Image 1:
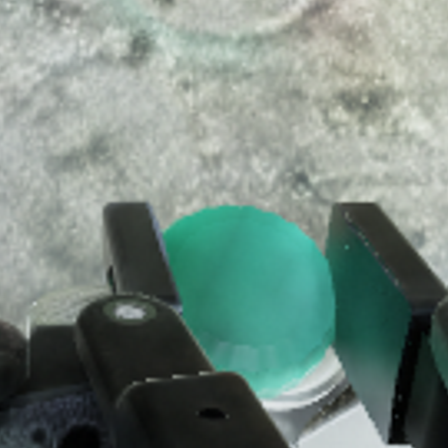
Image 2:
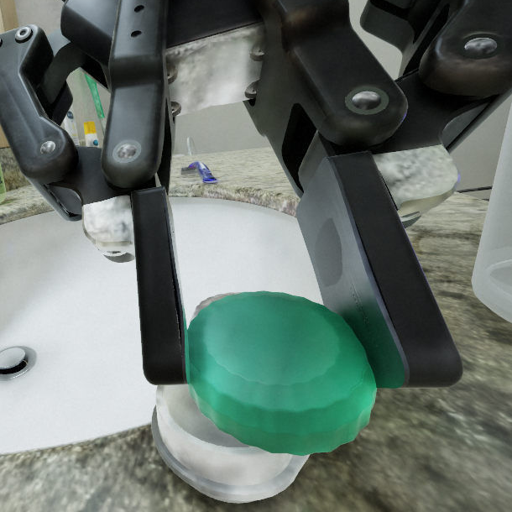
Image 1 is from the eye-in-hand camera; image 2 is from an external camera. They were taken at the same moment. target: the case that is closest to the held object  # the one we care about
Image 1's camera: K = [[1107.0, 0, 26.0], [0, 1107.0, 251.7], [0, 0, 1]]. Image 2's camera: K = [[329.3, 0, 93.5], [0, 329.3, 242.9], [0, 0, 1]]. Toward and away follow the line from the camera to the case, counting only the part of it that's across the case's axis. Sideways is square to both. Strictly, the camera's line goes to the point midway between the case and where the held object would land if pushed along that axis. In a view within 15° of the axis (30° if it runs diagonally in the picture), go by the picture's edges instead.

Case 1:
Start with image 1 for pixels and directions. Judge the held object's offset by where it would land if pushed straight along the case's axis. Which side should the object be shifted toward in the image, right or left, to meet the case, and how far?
Right, 7.8 mm

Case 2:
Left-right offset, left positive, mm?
7.8 mm

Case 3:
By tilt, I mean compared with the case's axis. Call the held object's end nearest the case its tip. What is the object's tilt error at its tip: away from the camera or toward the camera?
The tip is off by 13° toward the camera.
